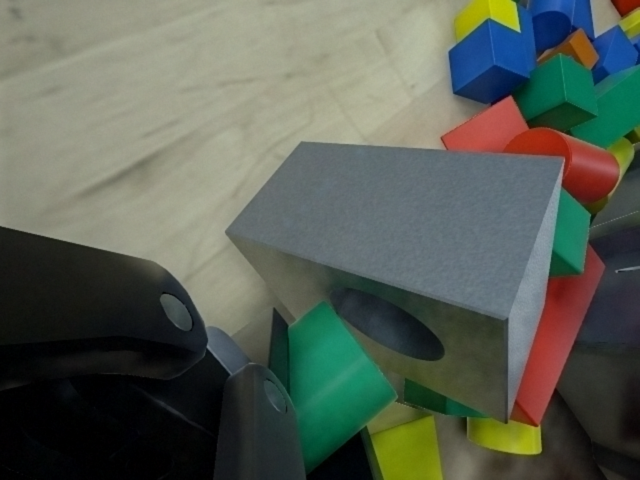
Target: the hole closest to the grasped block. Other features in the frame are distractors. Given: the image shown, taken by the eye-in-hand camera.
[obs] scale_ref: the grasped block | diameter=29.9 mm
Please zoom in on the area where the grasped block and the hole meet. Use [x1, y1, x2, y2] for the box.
[220, 210, 480, 470]
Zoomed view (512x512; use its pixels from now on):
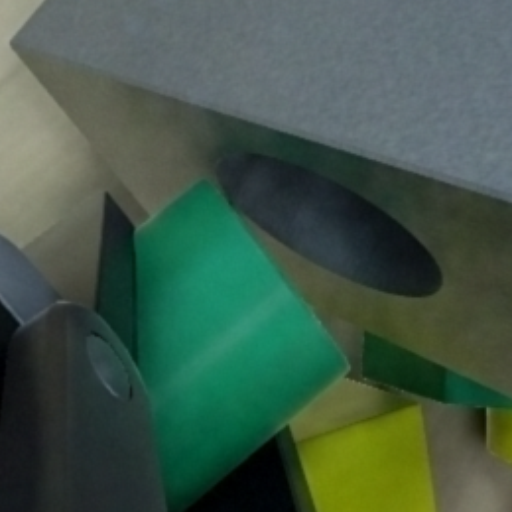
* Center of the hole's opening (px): [321, 227]
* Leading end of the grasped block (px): [274, 268]
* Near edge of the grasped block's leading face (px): [268, 253]
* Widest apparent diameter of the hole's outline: 257 px
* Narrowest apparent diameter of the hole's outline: 81 px
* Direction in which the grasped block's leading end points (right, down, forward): [0.79, -0.60, 0.11]
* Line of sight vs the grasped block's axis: 88.6°
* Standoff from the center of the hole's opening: 7.0 mm
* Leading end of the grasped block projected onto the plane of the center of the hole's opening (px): [299, 222]
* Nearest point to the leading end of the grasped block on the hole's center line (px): [296, 274]
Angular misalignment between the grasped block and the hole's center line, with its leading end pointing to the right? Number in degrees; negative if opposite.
22.3
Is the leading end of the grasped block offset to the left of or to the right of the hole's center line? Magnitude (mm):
2.8 mm left
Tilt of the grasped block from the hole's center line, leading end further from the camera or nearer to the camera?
Nearer
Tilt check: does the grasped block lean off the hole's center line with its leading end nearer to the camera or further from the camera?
Nearer
